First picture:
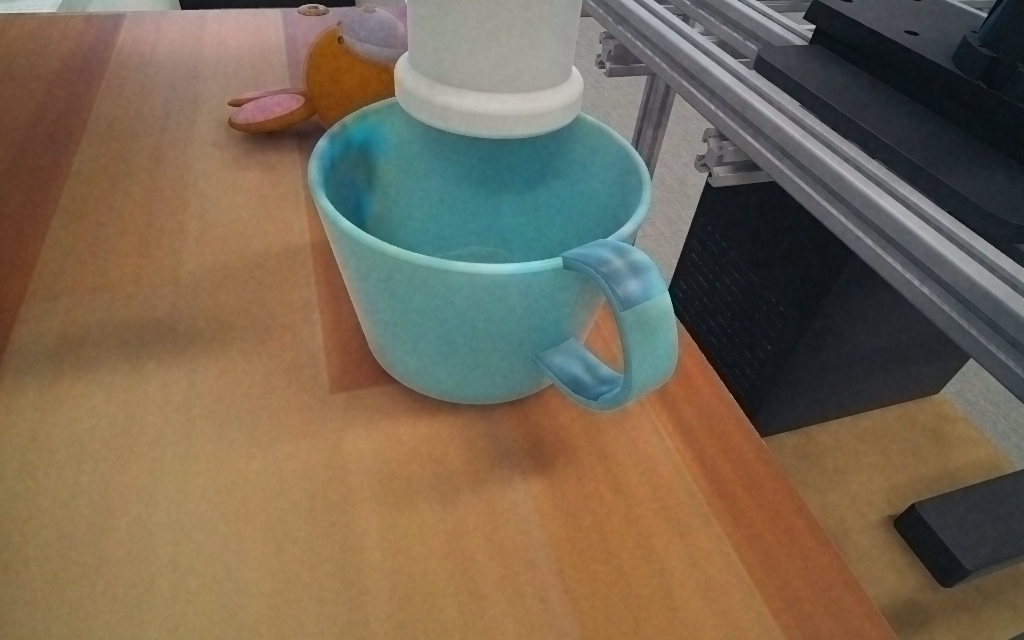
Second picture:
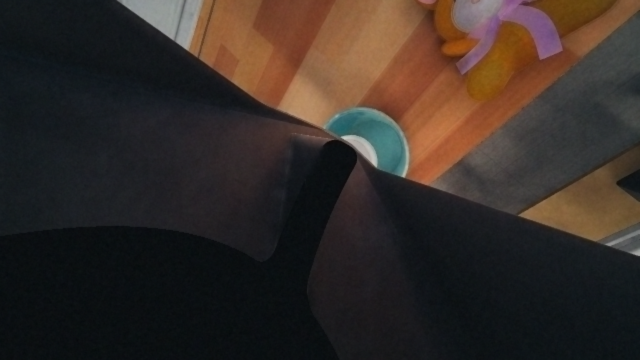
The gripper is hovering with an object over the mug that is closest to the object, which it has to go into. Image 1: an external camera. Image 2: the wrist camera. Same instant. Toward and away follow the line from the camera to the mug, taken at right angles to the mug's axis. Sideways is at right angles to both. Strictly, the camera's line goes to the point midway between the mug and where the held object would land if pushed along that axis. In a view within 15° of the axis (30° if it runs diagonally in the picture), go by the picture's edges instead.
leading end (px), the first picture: (488, 100)
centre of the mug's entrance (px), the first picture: (483, 160)
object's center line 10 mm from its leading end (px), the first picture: (492, 34)
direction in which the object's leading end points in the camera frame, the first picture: [-0.09, 0.74, 0.66]
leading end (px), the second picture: (351, 161)
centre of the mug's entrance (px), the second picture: (357, 158)
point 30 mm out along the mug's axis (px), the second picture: (337, 167)
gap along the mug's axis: 0.0109 m
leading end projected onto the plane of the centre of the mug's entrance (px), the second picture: (357, 158)
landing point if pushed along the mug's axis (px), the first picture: (485, 161)
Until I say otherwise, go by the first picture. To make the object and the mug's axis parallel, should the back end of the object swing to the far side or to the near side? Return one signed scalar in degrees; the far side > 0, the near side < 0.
-3
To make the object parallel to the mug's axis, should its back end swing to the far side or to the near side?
near side
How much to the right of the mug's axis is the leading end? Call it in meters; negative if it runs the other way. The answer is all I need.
+0.0002
